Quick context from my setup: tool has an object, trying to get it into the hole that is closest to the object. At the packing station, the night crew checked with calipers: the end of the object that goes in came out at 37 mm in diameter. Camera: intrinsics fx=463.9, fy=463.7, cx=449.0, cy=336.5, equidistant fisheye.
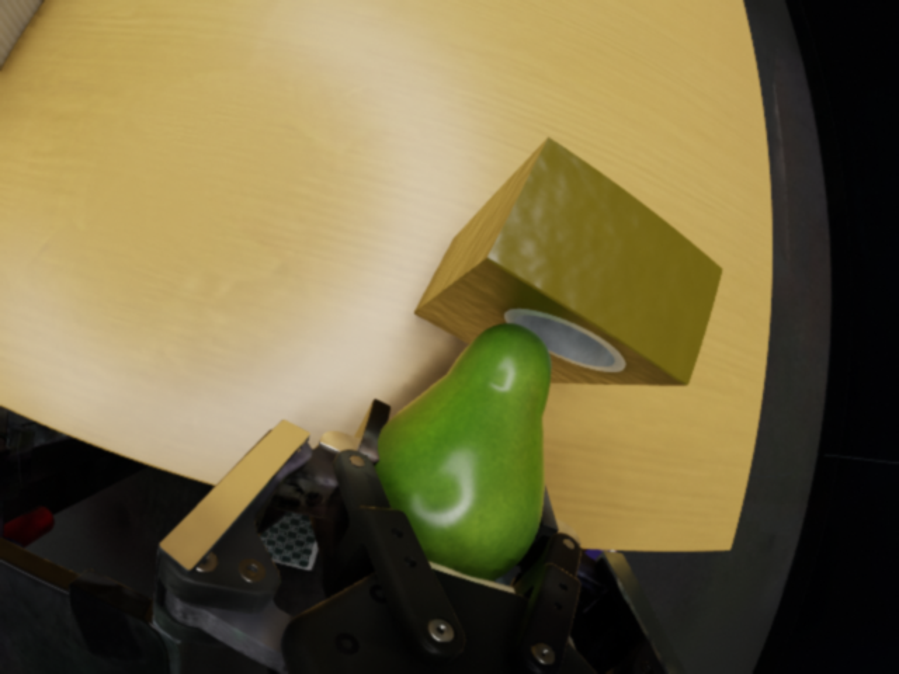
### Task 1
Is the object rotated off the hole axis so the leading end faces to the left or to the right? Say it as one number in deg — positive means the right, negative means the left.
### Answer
-1
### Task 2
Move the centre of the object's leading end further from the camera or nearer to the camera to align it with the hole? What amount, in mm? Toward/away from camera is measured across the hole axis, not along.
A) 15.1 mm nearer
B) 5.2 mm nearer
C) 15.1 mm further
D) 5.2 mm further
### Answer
B
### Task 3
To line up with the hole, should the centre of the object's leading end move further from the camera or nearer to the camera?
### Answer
Nearer
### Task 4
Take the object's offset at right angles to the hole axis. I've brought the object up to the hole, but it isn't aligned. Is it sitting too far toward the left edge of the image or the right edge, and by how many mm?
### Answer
The left edge, 15.0 mm
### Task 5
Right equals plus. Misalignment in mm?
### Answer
-15.0 mm
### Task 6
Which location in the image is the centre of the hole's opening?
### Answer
(564, 342)
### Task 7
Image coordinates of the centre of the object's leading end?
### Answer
(524, 329)
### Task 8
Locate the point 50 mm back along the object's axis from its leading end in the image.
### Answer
(467, 455)
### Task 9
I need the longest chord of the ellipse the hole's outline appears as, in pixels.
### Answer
108 px
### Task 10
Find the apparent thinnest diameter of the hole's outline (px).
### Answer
30 px
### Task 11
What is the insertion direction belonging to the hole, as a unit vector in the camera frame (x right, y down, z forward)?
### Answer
[0.44, -0.88, 0.18]
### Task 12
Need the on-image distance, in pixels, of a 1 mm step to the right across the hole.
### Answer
2.8
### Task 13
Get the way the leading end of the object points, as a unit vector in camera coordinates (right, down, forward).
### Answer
[0.43, -0.88, 0.20]
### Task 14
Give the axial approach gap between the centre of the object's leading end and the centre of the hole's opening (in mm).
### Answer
0.4 mm
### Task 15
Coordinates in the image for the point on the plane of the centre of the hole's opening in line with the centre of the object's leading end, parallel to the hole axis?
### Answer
(524, 328)
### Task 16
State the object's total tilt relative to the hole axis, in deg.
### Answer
1°
